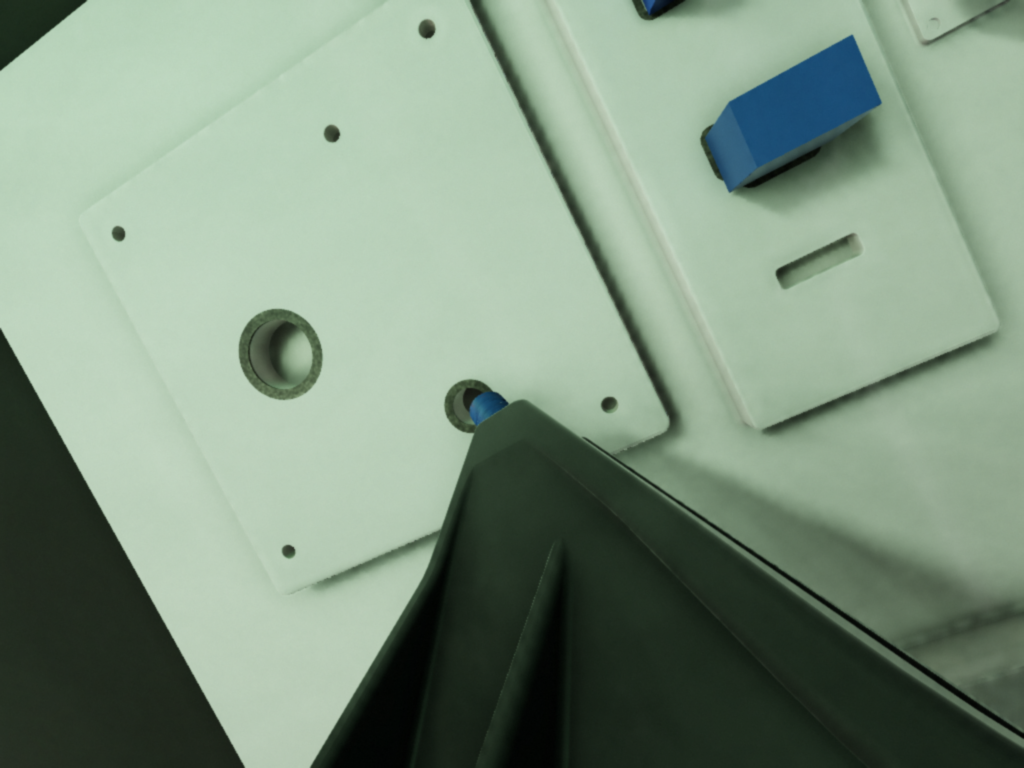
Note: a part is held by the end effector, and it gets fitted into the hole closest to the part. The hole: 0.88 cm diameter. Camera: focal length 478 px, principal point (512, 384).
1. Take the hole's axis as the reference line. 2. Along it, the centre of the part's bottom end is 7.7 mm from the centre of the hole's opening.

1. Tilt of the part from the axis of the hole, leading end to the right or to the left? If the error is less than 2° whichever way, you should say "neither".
left

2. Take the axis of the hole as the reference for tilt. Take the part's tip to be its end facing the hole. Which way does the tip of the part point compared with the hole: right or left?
Left

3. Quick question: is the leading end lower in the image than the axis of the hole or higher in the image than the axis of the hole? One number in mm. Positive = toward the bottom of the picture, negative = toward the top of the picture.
-1

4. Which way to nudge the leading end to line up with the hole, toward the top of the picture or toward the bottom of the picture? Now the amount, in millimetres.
down, 1 mm

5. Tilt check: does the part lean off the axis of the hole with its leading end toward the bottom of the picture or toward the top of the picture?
up

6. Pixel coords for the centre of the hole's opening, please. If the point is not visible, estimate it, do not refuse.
(470, 406)

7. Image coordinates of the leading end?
(487, 408)

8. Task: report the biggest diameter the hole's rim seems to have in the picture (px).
38 px

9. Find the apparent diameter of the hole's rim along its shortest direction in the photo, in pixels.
36 px

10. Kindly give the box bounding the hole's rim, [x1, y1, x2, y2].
[452, 387, 489, 425]

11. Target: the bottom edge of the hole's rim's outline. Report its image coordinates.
(471, 425)

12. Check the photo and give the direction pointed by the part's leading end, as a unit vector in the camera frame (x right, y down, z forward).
[-0.34, -0.31, 0.89]

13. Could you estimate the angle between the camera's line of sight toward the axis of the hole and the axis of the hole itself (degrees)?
17°

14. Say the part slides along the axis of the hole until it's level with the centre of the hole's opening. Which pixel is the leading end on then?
(493, 402)
